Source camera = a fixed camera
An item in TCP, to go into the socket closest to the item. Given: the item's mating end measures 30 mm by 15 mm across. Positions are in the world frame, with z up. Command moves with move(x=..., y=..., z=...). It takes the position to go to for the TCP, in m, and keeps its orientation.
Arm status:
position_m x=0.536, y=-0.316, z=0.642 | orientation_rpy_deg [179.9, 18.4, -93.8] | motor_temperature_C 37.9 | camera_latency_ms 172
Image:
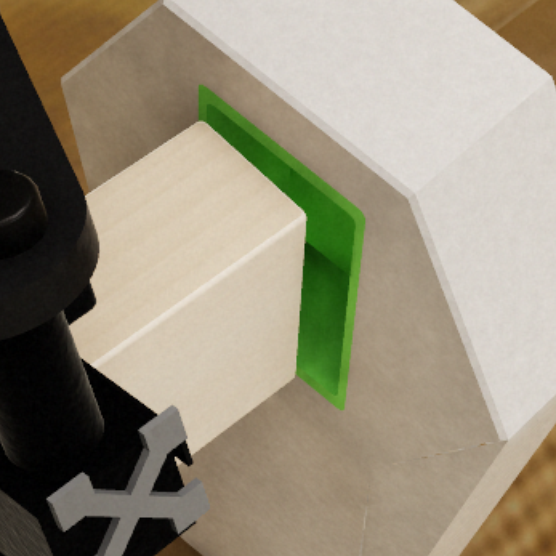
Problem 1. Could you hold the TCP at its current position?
move(x=0.536, y=-0.316, z=0.642)
